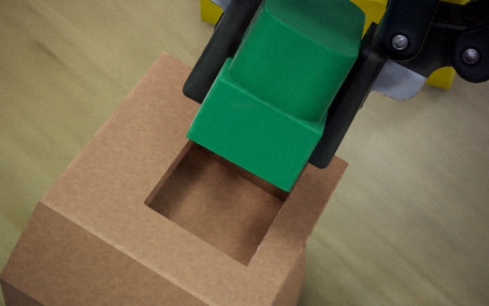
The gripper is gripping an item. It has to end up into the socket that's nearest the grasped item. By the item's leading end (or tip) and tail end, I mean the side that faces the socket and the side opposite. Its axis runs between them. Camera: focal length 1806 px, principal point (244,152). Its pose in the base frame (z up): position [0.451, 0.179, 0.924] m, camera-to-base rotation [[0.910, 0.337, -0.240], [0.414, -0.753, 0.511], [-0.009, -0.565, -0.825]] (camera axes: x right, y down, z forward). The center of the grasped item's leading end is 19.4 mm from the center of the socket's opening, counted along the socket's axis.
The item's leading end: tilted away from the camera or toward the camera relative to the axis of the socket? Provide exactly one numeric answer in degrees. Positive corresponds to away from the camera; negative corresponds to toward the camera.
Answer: -13
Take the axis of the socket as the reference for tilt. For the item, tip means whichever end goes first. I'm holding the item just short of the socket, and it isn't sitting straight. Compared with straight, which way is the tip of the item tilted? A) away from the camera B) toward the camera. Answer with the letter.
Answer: B
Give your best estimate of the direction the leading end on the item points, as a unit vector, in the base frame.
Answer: [-0.22, -0.65, -0.73]
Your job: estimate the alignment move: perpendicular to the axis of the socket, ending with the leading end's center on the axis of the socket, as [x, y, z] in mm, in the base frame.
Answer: [2.2, 2.0, -1.8]
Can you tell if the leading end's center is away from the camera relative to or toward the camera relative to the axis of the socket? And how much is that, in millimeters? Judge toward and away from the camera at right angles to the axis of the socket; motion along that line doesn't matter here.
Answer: 2.3 mm toward
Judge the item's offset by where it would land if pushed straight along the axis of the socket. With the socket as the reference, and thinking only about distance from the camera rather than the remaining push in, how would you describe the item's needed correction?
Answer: Further from the camera
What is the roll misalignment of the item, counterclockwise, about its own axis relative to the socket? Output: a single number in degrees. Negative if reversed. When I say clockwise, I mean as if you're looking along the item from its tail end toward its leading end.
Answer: 5
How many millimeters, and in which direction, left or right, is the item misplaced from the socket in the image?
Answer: 2.6 mm, left
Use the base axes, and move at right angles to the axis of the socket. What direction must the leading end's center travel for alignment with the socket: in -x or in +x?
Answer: +x
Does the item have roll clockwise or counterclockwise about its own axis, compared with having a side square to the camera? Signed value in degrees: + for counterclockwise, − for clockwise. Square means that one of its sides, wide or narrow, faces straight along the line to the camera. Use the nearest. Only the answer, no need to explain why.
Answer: 3
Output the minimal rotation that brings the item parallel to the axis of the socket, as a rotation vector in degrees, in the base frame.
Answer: [12, 1, -4]
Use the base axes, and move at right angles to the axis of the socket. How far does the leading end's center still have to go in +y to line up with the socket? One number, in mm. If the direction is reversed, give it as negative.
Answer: 2.0
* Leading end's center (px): (250,130)
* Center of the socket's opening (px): (230,181)
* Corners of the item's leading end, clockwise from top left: (215,73), (307,123), (288,193), (185,137)
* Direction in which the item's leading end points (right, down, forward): [-0.47, 0.82, 0.32]
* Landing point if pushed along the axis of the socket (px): (220,180)
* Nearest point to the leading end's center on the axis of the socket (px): (260,131)
